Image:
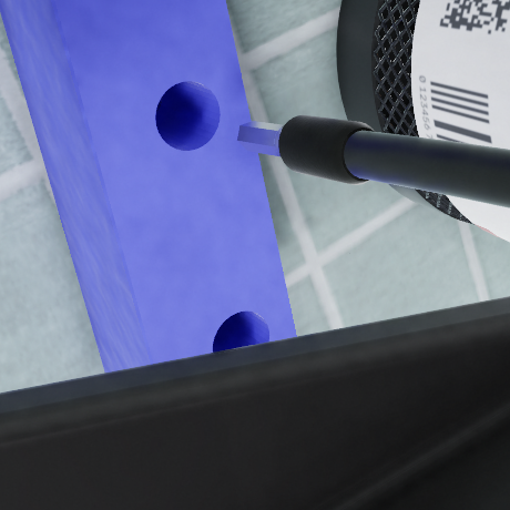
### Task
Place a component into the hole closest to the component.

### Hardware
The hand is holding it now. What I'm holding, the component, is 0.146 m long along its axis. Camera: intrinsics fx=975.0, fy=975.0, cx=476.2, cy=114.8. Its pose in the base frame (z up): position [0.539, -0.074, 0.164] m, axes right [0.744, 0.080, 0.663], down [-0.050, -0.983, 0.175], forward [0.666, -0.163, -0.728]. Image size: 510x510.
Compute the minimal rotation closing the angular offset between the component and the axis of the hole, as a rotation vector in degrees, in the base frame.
[7, 2, 0]

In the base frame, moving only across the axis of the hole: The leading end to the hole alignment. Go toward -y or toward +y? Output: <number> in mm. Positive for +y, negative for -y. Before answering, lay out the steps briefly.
Move toward the bottom of the picture ≈ 0.5 mm, along [-0.38, -0.92, 0.00]
Move further from the camera ≈ -5.1 mm, along [0.92, -0.38, 0.00]
y: 0.5 × -0.92 + -5.1 × -0.38 = 1.5 mm
Final answer: 1.5

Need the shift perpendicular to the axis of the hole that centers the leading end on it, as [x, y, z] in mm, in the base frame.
[-4.9, 1.5, 0.0]

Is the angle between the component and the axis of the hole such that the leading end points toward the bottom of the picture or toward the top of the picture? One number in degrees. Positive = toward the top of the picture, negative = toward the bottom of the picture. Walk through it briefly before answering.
Leading end at [247, 135]
50 mm back along its center line: [458, 164]
If it were straight, that would be at [469, 220]
The difference has a component of 47.6 px toward the top of the picture
At about 9.1 px/mm, that's 47.6 / 9.1 = 5.2 mm
Its tail end leans asin(5.2 / 50) = 6° that way, so its leading end points toward the bottom of the picture
Final answer: -6

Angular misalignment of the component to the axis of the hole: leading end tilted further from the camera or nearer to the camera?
Further

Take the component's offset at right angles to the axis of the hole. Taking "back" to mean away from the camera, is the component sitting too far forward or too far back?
too far back
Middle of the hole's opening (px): [188, 116]
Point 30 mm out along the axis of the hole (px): [292, 156]
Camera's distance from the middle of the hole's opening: 15.5 cm
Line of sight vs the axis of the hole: 28°
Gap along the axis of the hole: 9.4 mm
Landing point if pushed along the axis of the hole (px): [218, 124]
